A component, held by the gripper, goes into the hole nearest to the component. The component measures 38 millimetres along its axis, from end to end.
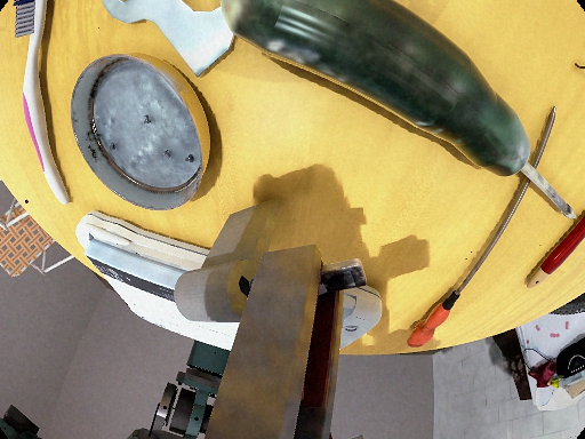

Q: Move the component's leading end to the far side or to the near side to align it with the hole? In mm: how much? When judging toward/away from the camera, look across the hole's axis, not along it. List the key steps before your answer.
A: Leading end at (256, 290), hole at (249, 290)
Gap along the axis ≈ 6.7 mm
Pushed straight in, it lands at (242, 292)
Its miss has a component of 7.5 px to the near side
Scale that way ≈ 1.74 px/mm
Offset = 7.5 / 1.74 = 4.3 mm
Final answer: Far side, 4.3 mm
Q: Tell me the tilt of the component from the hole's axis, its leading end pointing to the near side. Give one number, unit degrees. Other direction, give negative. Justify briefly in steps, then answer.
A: If it were straight, the component would be seen about 52° from end-on
It's seen about 57° from end-on
Its rear end leans 57 - 52 = 5° to the far side, so its leading end points to the near side
Final answer: +5
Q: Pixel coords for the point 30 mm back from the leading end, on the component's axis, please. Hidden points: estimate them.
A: (340, 277)
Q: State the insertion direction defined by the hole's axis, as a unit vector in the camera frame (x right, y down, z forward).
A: [-0.86, 0.25, 0.45]
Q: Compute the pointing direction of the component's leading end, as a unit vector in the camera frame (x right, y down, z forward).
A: [-0.90, 0.25, 0.37]
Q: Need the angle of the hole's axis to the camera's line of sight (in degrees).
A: 50 degrees
